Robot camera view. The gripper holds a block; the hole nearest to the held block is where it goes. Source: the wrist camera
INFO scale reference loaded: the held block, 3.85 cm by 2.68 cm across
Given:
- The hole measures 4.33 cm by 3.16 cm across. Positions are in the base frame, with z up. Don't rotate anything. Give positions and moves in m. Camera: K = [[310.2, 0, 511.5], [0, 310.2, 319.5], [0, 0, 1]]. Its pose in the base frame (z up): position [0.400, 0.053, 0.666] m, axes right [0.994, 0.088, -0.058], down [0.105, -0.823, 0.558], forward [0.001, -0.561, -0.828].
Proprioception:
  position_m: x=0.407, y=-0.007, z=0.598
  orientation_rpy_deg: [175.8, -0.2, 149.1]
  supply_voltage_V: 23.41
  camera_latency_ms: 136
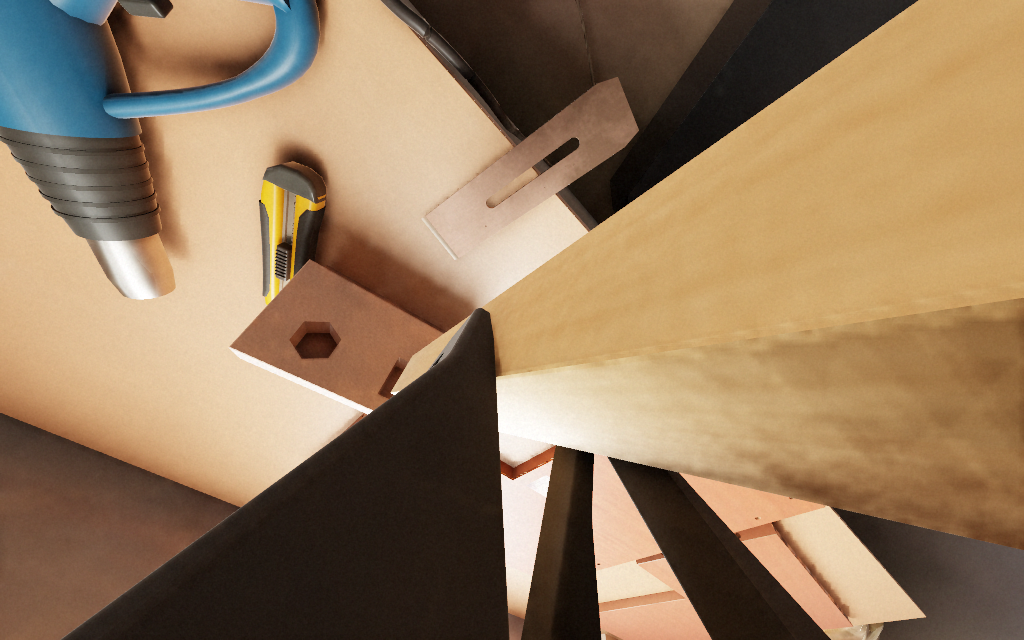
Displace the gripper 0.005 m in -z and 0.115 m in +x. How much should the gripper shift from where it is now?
x=0.115, y=0.000, z=-0.005
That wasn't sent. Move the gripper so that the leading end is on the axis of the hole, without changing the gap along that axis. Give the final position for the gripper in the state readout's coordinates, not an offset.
x=0.407, y=-0.003, z=0.592
